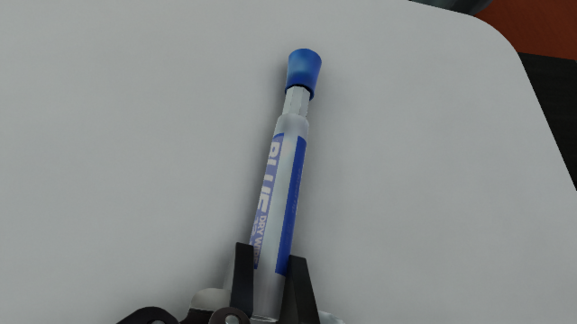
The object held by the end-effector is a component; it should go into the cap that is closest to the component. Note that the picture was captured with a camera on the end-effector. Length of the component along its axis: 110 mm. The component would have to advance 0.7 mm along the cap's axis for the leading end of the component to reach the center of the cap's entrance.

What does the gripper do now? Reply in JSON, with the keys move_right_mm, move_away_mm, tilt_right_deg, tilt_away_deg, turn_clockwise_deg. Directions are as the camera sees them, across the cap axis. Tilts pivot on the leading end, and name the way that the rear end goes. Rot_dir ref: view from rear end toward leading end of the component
{"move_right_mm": 0.4, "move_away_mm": -0.2, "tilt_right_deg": 0, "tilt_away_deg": 0, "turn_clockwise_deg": 0}
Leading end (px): (298, 94)
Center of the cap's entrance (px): (299, 93)
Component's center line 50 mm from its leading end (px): (282, 177)
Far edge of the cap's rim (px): (297, 101)
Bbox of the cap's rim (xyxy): [286, 83, 312, 102]
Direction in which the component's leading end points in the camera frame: [0.16, -0.86, 0.49]
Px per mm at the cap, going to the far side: 1.2
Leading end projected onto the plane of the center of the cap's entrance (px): (298, 93)
